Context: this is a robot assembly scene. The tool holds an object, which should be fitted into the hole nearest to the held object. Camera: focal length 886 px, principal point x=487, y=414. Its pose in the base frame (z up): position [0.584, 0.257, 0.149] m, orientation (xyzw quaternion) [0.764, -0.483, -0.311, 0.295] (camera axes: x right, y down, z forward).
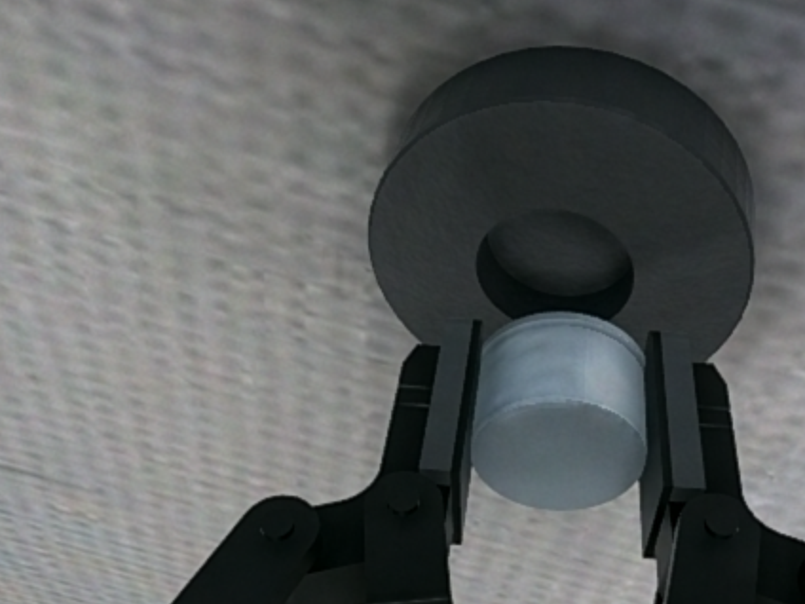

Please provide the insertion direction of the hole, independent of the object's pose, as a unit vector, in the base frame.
[0.00, 0.00, -1.00]
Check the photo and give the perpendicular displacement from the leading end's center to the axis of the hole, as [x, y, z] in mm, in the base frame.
[-2.4, 5.2, 0.0]
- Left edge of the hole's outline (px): x=475, y=259
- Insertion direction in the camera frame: [0.19, -0.75, 0.63]
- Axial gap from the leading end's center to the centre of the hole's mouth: 30.0 mm
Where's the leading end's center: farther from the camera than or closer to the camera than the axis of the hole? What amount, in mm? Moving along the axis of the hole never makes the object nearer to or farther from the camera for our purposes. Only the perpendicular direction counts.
Closer, 0.9 mm
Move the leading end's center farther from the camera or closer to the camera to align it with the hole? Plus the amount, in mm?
Farther, 0.9 mm
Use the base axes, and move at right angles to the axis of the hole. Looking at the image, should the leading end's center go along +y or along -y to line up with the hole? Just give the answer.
+y
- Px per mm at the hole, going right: 4.6
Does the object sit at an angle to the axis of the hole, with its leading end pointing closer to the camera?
No
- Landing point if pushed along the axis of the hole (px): x=579, y=276
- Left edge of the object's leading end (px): x=474, y=365
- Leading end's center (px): x=560, y=376
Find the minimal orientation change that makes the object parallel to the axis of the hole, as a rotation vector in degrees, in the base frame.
[-5, -4, 0]
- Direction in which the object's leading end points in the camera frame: [0.08, -0.74, 0.66]
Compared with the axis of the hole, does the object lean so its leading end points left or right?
Left
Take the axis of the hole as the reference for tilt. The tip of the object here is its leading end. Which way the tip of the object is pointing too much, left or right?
It points too much to the left.
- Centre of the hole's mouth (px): x=553, y=274
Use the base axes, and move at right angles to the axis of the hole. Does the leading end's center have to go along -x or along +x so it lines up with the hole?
-x
